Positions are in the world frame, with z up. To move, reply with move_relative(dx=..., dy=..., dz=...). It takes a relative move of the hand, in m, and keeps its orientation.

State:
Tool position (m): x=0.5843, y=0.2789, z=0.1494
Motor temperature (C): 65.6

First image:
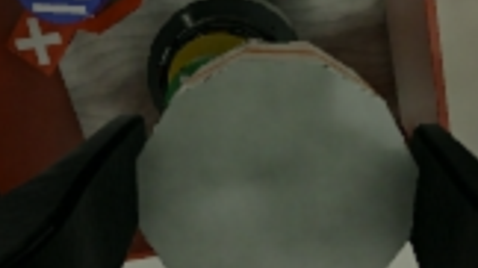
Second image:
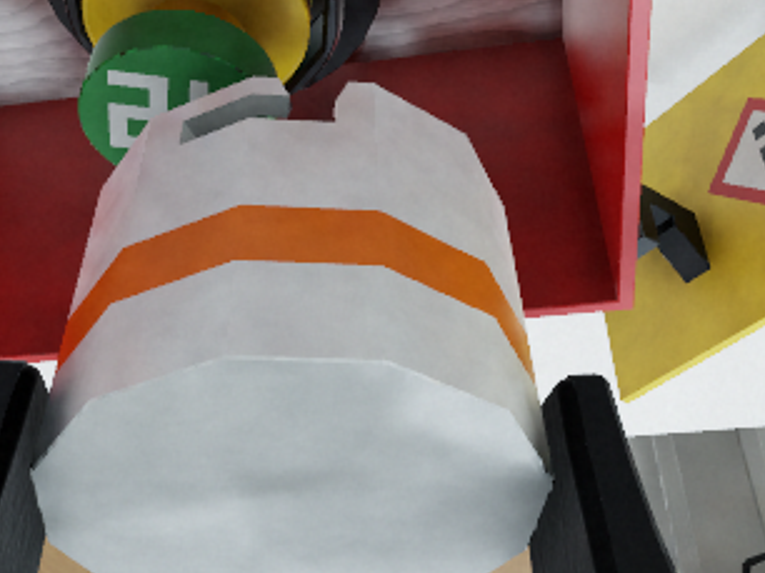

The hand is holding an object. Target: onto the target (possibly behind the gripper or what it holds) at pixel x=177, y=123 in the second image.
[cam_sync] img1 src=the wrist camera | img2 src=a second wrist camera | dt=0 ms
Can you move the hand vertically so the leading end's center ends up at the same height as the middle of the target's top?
move_relative(dx=0.0000, dy=0.0000, dz=-0.0192)

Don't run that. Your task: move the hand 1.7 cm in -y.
move_relative(dx=0.0000, dy=-0.0170, dz=0.0000)
